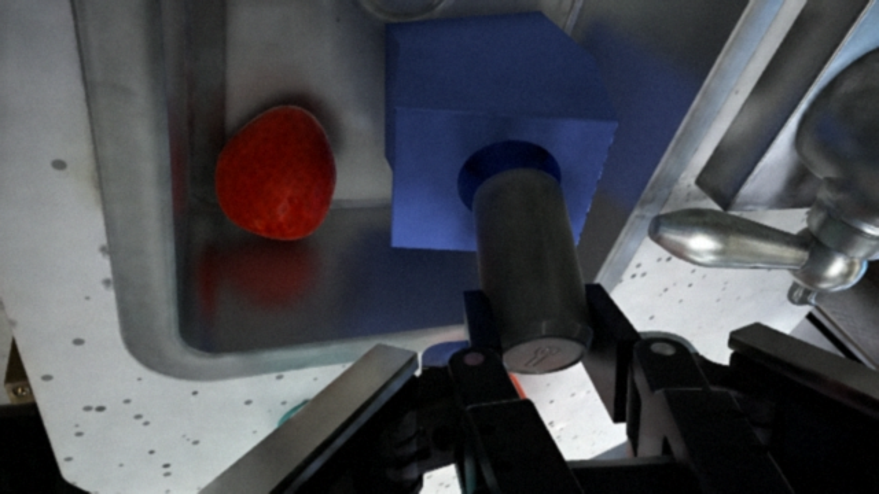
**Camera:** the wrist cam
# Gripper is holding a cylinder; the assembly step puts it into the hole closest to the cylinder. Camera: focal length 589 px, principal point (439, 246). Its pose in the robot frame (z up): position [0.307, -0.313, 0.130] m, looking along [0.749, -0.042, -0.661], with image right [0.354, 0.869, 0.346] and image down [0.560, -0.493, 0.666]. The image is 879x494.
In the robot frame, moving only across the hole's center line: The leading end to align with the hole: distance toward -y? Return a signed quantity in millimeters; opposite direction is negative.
1.4
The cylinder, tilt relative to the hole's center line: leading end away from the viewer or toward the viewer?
Toward
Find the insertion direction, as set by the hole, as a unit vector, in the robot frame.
[0.13, 0.32, -0.94]
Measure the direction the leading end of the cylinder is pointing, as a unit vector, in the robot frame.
[-0.05, 0.34, -0.94]
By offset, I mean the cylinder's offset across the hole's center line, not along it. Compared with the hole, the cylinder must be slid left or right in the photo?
Left
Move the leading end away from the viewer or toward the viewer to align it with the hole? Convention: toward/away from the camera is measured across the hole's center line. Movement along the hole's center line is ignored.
Toward
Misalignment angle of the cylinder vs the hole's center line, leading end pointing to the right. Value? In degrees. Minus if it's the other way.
-1
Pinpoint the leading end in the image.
(516, 196)
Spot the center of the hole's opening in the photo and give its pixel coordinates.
(508, 183)
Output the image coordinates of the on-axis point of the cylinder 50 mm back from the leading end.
(540, 342)
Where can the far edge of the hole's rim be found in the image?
(514, 220)
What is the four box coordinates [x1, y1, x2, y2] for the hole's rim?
[457, 140, 561, 221]
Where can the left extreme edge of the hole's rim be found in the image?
(457, 191)
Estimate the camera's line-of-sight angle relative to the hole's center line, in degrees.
39°
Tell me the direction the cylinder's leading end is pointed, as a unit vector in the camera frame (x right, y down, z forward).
[-0.05, -0.82, 0.57]
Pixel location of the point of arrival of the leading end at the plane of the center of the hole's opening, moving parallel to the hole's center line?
(515, 186)
